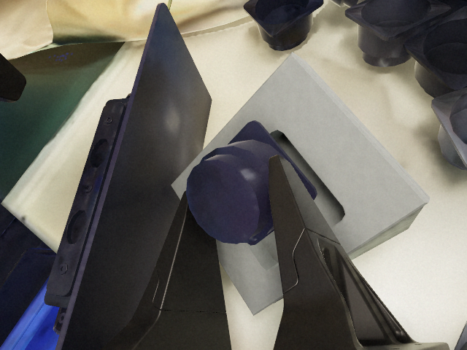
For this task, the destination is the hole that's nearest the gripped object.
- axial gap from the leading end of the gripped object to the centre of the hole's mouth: 4.8 mm
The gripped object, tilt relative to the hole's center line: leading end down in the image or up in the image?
up
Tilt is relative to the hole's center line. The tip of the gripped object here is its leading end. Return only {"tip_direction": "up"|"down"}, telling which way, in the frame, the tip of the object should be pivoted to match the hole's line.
{"tip_direction": "down"}
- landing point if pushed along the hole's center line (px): [258, 183]
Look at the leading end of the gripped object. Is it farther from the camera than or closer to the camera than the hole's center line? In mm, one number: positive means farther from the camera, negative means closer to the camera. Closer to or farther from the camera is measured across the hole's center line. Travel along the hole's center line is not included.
4.4
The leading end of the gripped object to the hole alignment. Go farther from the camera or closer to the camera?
closer
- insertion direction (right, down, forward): [0.53, -0.06, 0.84]
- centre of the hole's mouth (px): [272, 201]
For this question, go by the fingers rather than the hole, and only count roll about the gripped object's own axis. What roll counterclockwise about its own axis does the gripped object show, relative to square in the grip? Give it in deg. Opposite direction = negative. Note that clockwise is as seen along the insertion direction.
20
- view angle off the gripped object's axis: 29°
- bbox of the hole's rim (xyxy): [211, 126, 349, 273]
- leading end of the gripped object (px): [254, 184]
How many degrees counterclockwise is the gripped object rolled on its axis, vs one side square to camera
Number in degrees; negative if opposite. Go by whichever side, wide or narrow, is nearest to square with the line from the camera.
12
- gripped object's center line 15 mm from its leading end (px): [238, 193]
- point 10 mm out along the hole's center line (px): [261, 204]
